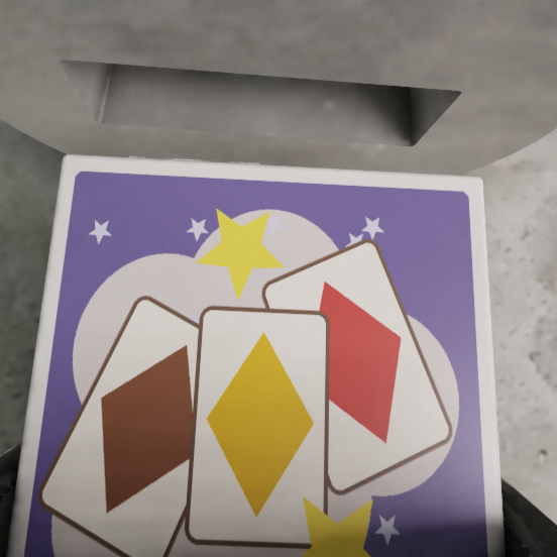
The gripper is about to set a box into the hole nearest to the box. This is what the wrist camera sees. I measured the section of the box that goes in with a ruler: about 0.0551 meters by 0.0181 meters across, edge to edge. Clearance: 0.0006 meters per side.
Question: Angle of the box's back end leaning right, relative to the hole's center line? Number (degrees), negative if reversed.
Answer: 1
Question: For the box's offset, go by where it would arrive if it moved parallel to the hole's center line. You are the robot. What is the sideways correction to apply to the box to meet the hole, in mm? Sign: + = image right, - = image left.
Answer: -2.5 mm
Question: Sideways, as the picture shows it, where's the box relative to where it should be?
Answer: Too far right
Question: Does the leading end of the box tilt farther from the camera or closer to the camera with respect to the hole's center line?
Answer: closer
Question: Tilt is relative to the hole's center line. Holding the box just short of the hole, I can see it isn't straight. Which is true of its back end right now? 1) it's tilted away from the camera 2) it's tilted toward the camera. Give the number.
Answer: 1
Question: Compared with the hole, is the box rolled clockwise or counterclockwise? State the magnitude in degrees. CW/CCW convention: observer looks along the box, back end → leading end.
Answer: 0°
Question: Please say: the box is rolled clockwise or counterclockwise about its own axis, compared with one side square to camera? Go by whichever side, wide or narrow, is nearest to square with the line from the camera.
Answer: clockwise
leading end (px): (271, 175)
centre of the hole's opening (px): (259, 108)
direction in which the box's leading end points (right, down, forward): [0.05, -0.98, 0.21]
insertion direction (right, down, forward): [0.06, -0.93, 0.36]
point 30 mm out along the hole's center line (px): (245, 306)
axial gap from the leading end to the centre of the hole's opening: 11.1 mm
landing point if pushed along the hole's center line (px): (274, 109)
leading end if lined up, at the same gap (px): (254, 174)
